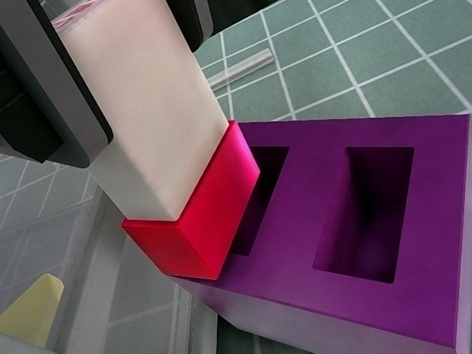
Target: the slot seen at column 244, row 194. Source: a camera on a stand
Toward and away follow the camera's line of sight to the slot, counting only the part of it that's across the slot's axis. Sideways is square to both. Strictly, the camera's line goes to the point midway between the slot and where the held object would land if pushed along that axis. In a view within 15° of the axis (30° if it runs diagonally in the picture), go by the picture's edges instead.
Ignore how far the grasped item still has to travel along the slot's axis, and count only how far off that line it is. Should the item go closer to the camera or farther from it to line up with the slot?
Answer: Farther
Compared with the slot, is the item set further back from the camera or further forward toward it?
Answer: Further forward
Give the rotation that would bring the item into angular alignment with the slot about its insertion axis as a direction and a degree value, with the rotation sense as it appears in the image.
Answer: clockwise 6.5 deg
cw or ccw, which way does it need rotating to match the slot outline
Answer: cw
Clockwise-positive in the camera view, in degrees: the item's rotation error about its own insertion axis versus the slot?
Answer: -6.5°
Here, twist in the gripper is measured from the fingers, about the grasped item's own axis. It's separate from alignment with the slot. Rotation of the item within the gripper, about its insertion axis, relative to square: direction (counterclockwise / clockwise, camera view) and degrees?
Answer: counterclockwise, 5.7°
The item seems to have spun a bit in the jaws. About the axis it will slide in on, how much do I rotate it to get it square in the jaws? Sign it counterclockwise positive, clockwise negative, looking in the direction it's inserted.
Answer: -5.7°
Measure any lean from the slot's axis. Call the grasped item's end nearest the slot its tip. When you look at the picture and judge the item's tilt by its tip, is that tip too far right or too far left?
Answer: The tip is too far left.
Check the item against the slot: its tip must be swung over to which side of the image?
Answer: Right
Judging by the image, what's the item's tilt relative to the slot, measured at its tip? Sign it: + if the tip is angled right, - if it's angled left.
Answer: -7.3°
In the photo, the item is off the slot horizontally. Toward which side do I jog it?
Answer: The right side
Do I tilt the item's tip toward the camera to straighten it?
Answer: No.
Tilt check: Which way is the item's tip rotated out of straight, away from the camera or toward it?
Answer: The tip is rotated 4.2° toward the camera.
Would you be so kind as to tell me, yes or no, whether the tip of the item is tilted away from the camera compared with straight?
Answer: No
